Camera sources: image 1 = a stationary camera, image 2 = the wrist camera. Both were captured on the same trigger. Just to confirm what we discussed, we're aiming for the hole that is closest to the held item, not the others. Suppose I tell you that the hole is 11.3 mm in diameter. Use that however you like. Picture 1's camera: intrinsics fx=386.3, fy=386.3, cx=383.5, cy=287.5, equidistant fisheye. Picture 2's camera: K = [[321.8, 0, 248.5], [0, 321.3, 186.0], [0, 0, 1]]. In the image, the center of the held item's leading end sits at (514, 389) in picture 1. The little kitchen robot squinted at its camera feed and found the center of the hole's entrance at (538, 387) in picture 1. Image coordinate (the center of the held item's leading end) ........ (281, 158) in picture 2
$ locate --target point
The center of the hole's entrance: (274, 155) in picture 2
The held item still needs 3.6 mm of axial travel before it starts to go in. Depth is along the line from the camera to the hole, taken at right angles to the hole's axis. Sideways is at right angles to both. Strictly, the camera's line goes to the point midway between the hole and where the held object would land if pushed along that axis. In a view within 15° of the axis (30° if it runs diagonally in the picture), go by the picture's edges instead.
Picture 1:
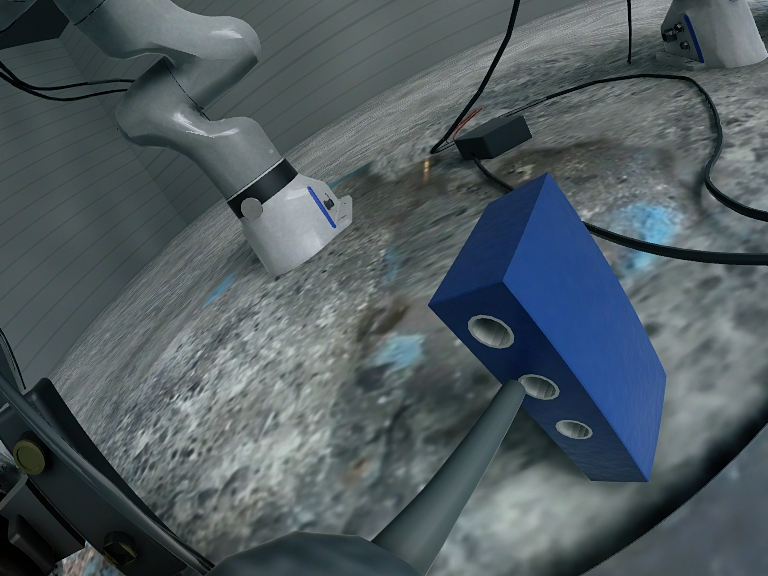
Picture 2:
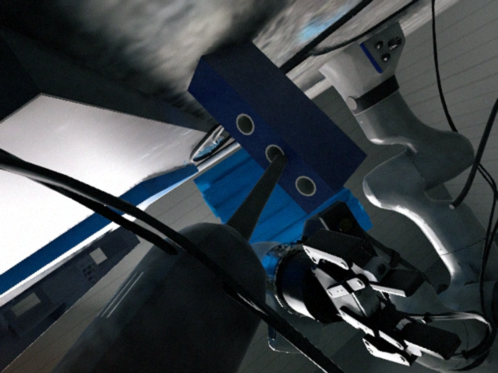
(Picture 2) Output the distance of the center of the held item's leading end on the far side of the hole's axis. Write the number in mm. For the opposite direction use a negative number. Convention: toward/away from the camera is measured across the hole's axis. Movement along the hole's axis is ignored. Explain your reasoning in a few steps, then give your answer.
Picture 2: leading end at (281, 158), hole at (274, 155)
Picture 1: leading end at (514, 389), hole at (538, 387)
Let g be the gap along the axis, d the offset away from picture 2's camera, and s the offset downward in picture 2
s ≈ 4.3 mm
In picture 2 it looks -1.7 mm out along the axis: 0.65 g + 0.76 d - 0.01 s = -1.7
In picture 1 it looks 2.7 mm out along the axis: 0.86 g - 0.27 d - 0.42 s = 2.7
Solving: g = 3.6 mm, d = -5.3 mm
Answer: -5.3
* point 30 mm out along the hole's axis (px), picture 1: (502, 477)
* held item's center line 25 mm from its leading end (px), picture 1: (476, 450)
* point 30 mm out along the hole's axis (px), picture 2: (245, 177)
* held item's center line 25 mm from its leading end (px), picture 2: (264, 187)
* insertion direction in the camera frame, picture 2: [0.58, -0.46, 0.67]
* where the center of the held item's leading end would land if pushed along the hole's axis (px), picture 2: (284, 156)
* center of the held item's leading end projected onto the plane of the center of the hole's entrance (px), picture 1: (518, 379)

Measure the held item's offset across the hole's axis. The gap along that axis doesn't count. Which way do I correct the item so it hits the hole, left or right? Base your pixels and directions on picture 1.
right
